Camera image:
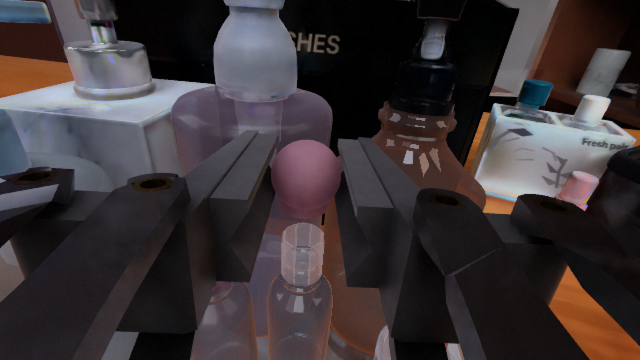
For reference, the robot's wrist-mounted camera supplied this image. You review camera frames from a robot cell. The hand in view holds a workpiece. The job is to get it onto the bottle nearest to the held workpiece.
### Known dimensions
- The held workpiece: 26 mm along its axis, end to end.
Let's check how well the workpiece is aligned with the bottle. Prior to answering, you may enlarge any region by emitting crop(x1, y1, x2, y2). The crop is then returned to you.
crop(220, 90, 420, 290)
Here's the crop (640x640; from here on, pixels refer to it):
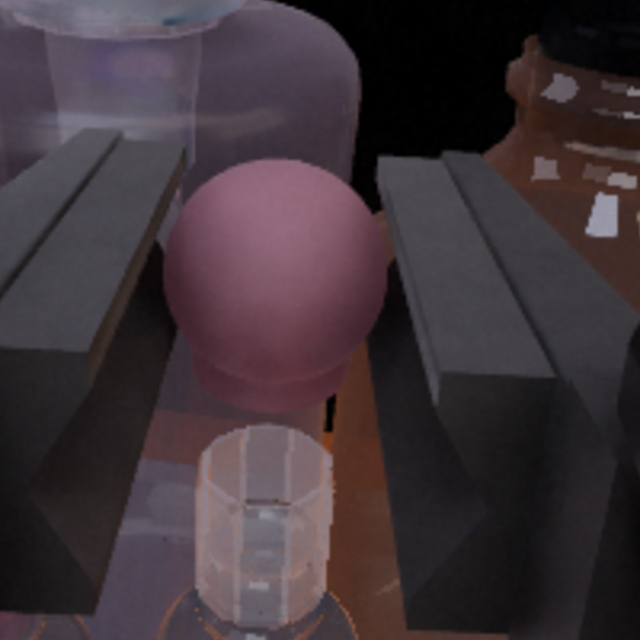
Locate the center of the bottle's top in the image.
[267, 464]
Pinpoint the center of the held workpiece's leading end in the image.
[270, 360]
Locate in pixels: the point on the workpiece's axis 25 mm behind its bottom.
[281, 177]
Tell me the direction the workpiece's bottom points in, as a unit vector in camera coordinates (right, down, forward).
[-0.08, 0.82, 0.56]
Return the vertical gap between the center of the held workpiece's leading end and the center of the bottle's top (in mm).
16.5 mm
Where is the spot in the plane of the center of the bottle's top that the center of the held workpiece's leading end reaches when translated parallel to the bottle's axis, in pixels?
[265, 465]
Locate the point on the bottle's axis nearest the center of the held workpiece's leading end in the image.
[272, 360]
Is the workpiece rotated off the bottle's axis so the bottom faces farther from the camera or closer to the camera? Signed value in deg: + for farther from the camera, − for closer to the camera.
4
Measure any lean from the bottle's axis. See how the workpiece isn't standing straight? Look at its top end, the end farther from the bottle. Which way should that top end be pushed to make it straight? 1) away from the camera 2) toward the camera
1
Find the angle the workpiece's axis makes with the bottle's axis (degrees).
4°
